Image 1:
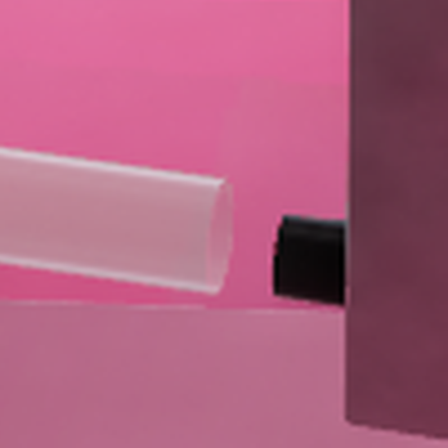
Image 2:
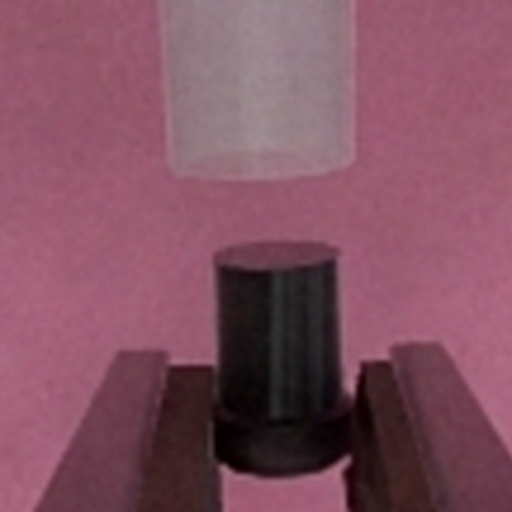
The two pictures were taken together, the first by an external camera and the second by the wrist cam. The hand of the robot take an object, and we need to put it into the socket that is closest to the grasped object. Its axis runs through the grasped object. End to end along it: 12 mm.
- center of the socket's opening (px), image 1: (220,237)
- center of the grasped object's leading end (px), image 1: (281,256)
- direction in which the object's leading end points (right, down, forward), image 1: [-0.99, -0.14, 0.07]
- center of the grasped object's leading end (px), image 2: (275,253)
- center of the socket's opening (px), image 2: (260,162)
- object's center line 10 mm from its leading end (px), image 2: (281,426)
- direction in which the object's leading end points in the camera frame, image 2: [-0.05, -0.89, -0.45]
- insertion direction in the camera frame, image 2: [-0.04, -0.89, -0.46]
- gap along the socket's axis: 5 mm
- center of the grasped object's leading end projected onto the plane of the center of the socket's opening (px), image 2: (273,157)
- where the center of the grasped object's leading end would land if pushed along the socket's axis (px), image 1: (222,247)
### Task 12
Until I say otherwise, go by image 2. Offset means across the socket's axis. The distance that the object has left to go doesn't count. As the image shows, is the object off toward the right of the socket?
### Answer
Yes
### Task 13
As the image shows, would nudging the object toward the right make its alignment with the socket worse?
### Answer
Yes
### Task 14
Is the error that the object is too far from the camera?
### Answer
Yes
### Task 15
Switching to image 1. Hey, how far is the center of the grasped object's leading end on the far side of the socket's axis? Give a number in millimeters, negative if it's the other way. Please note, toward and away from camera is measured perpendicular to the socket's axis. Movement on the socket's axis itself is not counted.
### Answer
+1
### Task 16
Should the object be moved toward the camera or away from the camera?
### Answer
toward the camera
